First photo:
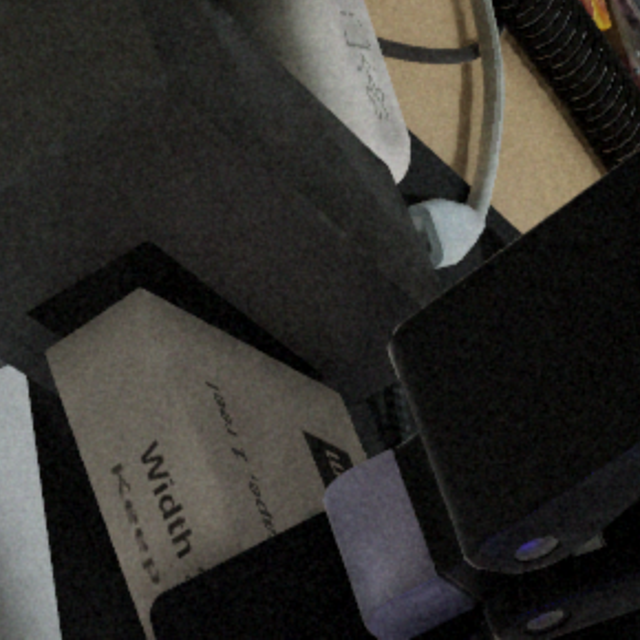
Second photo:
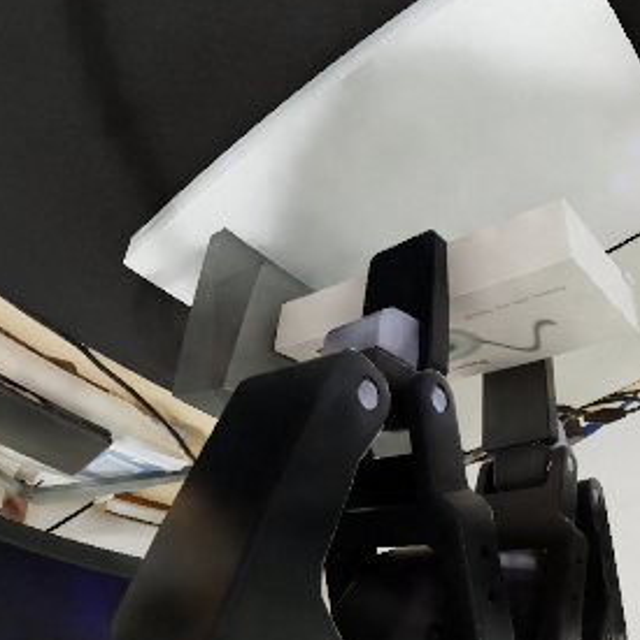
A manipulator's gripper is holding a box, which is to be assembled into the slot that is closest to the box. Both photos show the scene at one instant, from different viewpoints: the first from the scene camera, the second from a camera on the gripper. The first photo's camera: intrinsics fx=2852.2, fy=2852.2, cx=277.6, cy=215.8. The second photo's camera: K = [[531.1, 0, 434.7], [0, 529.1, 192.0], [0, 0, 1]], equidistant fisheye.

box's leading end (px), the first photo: (198, 371)
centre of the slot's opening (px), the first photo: (183, 347)
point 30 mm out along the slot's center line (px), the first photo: (257, 538)
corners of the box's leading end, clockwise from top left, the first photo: (42, 350), (139, 284), (340, 391), (250, 449)
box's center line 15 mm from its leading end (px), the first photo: (234, 466)
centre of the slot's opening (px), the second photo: (334, 359)
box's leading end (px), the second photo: (334, 353)
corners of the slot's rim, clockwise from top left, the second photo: (283, 299), (386, 365), (380, 410), (269, 350)
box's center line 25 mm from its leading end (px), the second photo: (392, 338)
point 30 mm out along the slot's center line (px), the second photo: (403, 342)
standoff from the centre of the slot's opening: 3 mm
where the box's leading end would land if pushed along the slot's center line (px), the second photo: (328, 355)
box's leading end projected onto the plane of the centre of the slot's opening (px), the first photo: (191, 355)
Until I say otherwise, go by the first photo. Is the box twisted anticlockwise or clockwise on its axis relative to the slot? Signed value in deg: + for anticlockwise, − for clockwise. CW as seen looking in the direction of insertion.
6.0
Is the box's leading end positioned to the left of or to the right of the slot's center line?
right
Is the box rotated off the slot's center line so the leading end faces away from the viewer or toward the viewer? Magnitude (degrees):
0.4° toward
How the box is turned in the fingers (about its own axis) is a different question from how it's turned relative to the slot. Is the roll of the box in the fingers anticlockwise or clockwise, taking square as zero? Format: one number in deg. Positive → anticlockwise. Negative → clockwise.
6.3
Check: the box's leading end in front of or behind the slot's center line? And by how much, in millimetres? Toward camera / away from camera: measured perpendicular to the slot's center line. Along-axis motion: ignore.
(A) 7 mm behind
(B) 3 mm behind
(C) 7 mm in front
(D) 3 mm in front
B
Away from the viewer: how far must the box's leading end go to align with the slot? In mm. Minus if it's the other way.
-3
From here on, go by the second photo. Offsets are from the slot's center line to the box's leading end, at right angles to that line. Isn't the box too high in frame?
Yes
